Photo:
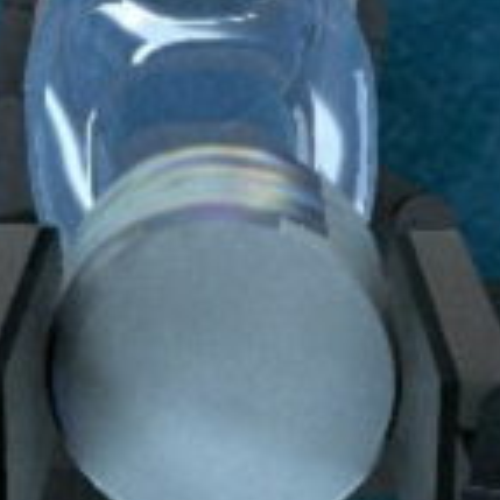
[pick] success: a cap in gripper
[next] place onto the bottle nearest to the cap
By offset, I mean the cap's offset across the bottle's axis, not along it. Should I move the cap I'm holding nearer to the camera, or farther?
I should move it farther.
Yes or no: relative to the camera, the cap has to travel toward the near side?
No
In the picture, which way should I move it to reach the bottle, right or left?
left
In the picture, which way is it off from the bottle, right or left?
right
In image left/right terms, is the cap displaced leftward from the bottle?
No
